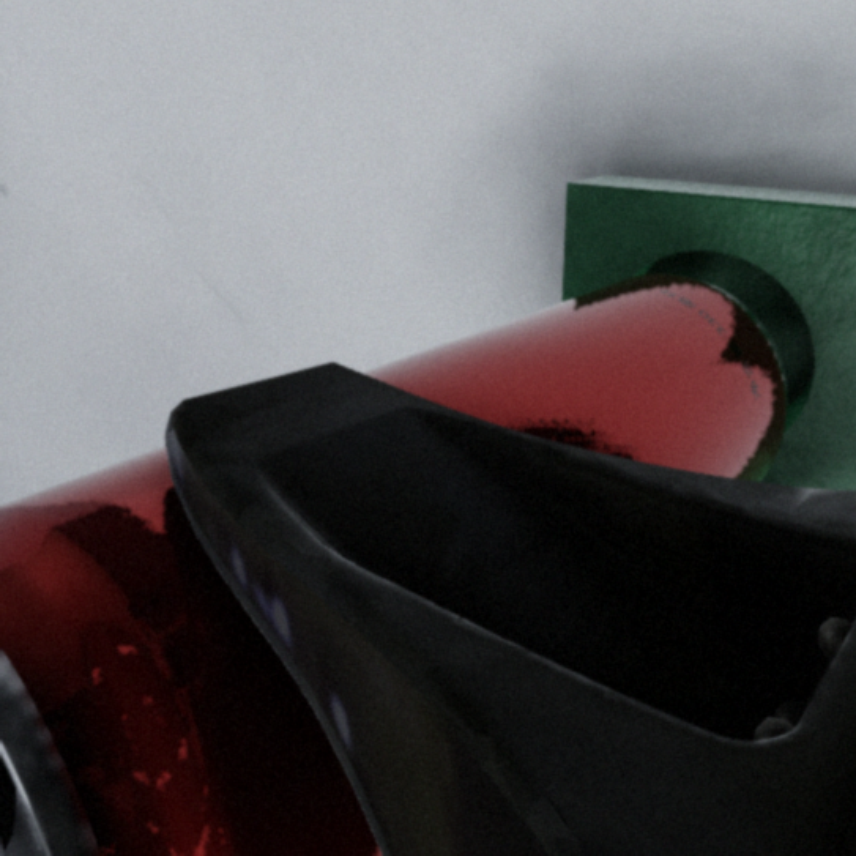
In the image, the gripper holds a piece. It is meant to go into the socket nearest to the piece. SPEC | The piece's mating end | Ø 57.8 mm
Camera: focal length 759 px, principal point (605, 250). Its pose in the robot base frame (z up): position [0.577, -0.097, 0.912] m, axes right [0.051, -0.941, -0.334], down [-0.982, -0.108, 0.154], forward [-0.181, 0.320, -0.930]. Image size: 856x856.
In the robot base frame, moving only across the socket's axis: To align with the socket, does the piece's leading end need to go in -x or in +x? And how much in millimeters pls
0.1 mm +x
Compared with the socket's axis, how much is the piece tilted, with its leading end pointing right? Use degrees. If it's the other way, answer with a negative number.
12
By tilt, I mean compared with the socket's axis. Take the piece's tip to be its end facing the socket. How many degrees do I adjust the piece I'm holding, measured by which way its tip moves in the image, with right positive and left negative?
-12°
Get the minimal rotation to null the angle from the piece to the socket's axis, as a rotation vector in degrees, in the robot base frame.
[12, 1, 0]
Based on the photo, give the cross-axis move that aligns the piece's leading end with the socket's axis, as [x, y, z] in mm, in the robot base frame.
[0.1, 0.0, 0.0]
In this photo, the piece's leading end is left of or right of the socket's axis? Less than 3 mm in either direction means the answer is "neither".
neither
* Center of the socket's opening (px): (703, 356)
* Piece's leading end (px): (686, 379)
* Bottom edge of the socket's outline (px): (701, 457)
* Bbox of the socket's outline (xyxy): [603, 251, 813, 458]
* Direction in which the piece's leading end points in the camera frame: [0.53, -0.15, 0.84]
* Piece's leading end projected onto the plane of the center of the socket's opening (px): (703, 356)
